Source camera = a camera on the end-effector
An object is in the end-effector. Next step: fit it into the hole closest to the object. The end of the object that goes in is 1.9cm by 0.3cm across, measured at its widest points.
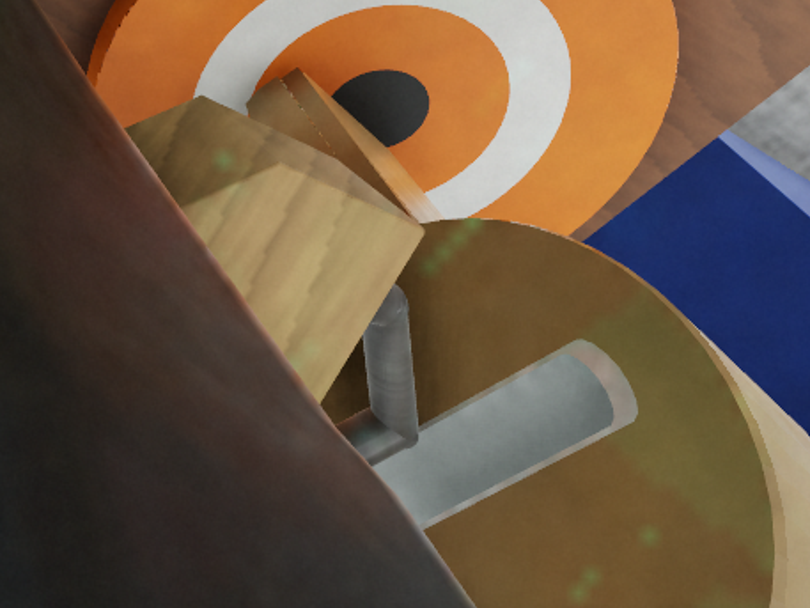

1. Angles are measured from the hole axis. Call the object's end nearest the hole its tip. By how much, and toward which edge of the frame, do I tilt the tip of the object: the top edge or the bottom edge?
13° toward the bottom edge
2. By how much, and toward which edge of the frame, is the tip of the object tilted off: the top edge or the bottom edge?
13° toward the top edge
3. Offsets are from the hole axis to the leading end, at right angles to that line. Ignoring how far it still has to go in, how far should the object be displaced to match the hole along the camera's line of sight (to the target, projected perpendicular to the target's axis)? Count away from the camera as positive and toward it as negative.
-2.7 mm
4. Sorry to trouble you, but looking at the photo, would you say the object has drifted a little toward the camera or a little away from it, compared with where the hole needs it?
away
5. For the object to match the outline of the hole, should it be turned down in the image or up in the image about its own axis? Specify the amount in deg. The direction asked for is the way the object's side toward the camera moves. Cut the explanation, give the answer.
down, 19°
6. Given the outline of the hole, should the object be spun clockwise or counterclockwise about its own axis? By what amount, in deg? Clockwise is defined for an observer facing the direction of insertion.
clockwise, 19°
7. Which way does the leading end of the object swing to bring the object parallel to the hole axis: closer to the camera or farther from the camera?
closer
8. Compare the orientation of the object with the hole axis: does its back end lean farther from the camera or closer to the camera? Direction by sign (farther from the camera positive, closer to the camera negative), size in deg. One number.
-4
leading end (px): (407, 427)
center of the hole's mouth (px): (467, 451)
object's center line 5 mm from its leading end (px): (364, 412)
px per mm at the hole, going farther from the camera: 15.9
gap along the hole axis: 2.3 mm
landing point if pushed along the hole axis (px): (425, 442)
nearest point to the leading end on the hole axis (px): (448, 436)
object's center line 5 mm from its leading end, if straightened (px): (367, 395)
